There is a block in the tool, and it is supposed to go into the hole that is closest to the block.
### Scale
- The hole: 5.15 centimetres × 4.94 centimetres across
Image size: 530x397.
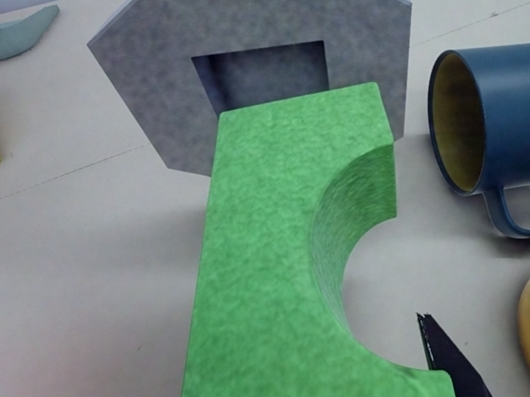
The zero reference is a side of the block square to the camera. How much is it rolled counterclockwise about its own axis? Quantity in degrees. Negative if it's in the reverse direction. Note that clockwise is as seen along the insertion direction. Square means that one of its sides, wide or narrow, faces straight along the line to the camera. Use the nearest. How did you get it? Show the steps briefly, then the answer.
Across its leading end, its midline runs from (248, 154) to (381, 129)
Square to the camera, that would run from (244, 147) to (381, 136)
So it's rolled about 10° counterclockwise
Answer: +10

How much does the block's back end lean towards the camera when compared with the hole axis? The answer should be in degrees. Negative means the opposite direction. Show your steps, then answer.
Leading end at (314, 141)
50 mm back along its center line: (325, 282)
If it were straight, that would be at (324, 273)
The difference has a component of 11.4 px away from the camera
At about 1.66 px/mm, that's 11.4 / 1.66 = 6.9 mm
Its back end leans asin(6.9 / 50) = 8° that way, so its leading end points towards the camera
Answer: -8

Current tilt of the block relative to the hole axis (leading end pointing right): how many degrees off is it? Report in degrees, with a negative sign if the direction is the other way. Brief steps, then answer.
Leading end at (314, 141)
50 mm back along its center line: (325, 282)
If it were straight, that would be at (324, 273)
The difference has a component of 2.3 px right
At about 3.67 px/mm, that's 2.3 / 3.67 = 0.6 mm
Its back end leans asin(0.6 / 50) = 1° that way, so its leading end points left
Answer: -1

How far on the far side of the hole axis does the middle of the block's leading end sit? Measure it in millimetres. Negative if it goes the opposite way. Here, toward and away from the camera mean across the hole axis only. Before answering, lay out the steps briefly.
Leading end at (314, 141), hole at (271, 99)
Gap along the axis ≈ 31.6 mm
Pushed straight in, it lands at (310, 90)
Its miss has a component of 8.6 px towards the camera
Scale that way ≈ 1.87 px/mm
Offset = 8.6 / 1.87 = 4.6 mm
Answer: -4.6

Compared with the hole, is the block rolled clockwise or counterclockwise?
counterclockwise

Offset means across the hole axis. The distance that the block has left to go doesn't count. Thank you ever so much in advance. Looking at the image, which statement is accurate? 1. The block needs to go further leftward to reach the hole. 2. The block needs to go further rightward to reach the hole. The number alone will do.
1

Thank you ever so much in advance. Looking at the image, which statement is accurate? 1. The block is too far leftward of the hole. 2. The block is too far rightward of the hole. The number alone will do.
2
